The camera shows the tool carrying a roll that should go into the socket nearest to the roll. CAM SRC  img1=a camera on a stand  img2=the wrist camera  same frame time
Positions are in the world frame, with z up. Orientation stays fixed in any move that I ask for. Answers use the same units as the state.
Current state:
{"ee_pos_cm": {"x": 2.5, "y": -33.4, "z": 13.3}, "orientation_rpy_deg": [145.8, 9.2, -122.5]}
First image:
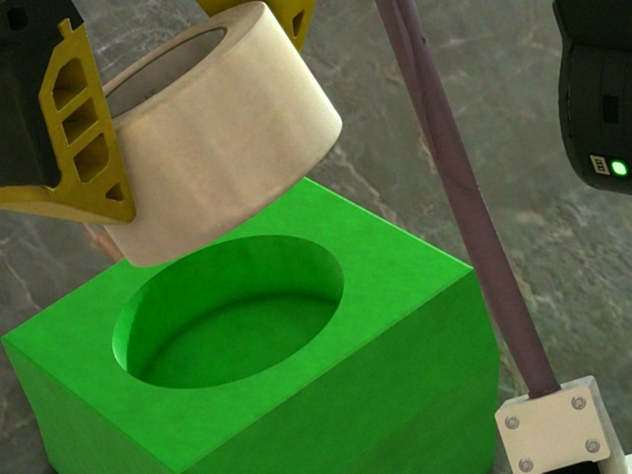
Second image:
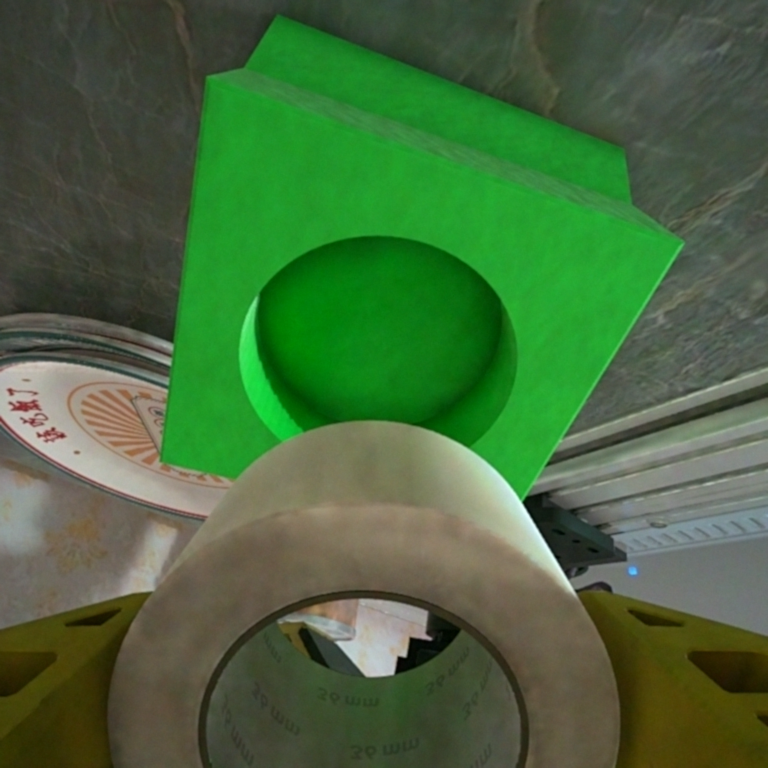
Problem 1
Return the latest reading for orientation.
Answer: [145.8, 9.2, -122.5]
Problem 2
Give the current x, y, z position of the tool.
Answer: {"x": 2.5, "y": -33.4, "z": 13.3}
